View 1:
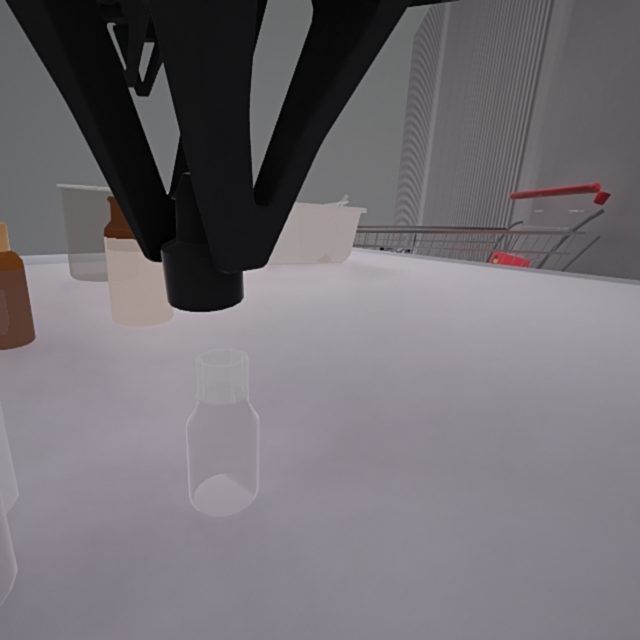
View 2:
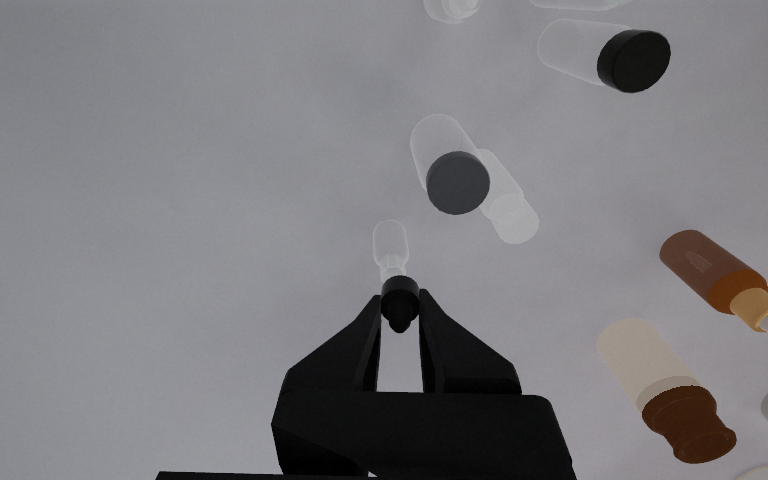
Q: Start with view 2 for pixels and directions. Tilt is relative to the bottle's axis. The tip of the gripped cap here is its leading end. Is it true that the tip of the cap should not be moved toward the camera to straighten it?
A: No

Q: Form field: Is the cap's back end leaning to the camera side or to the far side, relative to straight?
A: The back end leans 9° to the camera side.

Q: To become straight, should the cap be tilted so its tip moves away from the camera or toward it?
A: It should be tilted so its tip moves toward the camera.

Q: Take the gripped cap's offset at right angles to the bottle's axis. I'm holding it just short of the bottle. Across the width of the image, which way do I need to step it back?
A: To the left.

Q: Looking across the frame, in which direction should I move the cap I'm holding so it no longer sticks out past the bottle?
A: To the left.

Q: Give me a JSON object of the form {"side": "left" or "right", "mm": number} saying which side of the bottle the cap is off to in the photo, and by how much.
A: {"side": "right", "mm": 2.6}

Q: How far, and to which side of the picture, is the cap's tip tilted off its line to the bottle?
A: 3° to the right

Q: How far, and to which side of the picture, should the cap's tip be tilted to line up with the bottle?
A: 3° to the left

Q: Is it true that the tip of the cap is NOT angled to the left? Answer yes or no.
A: yes

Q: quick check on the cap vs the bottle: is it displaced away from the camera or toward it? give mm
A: toward the camera, 2.3 mm

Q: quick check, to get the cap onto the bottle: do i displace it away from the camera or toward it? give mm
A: away from the camera, 2.3 mm
